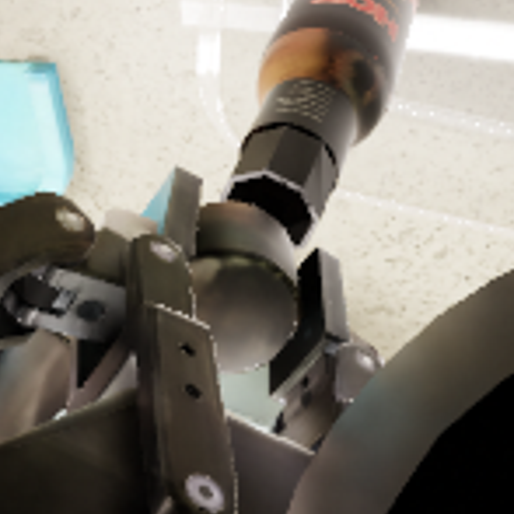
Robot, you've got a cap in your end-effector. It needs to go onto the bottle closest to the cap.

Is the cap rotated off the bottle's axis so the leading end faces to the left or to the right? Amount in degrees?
left, 13 deg
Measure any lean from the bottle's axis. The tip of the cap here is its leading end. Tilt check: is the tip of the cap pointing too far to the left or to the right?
left
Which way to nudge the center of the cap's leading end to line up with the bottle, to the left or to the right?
right
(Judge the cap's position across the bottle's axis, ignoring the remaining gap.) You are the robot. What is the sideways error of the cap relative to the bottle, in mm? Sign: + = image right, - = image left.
-4.4 mm
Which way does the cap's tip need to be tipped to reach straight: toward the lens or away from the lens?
Toward the lens, by 18°.
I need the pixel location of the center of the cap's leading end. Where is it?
(225, 261)
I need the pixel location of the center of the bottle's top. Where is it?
(267, 214)
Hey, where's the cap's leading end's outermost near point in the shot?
(247, 202)
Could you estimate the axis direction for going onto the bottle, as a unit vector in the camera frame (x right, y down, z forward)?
[0.31, -0.55, 0.78]
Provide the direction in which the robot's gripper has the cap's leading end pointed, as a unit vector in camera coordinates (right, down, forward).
[0.00, -0.38, 0.93]
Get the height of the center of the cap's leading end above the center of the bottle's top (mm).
21.5 mm
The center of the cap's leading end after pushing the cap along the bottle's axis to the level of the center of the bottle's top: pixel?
(251, 209)
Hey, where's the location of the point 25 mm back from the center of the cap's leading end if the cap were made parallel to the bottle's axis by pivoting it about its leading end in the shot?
(190, 333)
